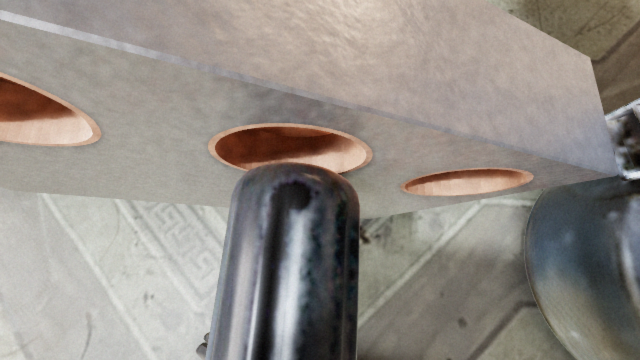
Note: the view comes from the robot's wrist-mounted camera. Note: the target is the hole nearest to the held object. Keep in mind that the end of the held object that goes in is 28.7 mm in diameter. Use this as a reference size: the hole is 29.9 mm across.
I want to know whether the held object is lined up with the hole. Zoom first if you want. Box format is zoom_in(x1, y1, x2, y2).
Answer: zoom_in(80, 10, 430, 360)
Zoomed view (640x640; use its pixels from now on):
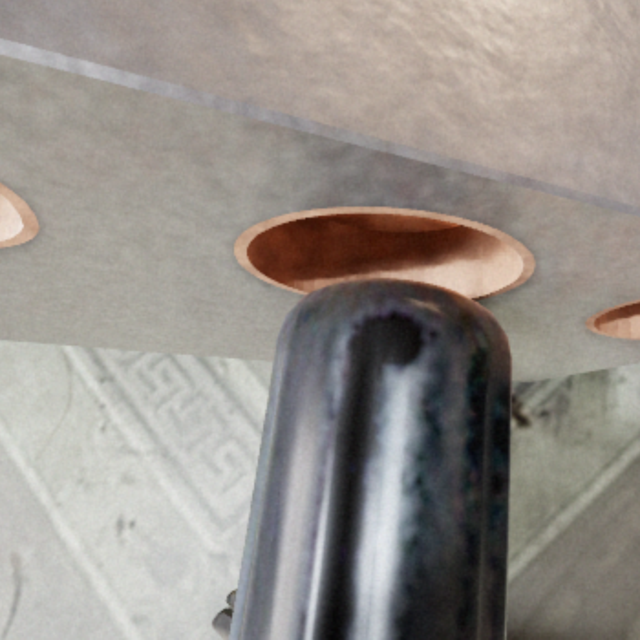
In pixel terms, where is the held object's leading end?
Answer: (401, 301)
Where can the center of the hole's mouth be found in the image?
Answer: (388, 270)
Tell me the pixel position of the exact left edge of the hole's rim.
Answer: (251, 263)
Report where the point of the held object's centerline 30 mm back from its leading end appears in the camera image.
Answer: (374, 555)
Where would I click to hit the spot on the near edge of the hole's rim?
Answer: (387, 212)
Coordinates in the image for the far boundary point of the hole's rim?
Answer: (388, 304)
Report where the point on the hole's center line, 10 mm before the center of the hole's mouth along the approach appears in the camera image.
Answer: (384, 358)
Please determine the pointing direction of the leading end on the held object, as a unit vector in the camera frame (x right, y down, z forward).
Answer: [0.08, -0.95, 0.29]
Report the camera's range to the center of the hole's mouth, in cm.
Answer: 5.9 cm
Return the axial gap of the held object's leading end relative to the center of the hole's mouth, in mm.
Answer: 1.2 mm
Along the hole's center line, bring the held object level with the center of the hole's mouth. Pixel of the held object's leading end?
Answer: (401, 292)
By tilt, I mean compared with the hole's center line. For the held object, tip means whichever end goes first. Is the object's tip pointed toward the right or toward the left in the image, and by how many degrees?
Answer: Toward the right, 3.8°
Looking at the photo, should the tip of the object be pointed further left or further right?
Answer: It should be pointed further left.
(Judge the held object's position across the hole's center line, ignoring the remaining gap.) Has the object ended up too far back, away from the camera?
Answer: Yes
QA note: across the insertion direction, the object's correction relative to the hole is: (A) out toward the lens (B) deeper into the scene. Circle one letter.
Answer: A
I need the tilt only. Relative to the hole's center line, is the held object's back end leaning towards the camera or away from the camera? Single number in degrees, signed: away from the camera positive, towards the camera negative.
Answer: -2.1
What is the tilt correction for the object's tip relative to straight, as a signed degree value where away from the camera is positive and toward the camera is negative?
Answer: -2.1°
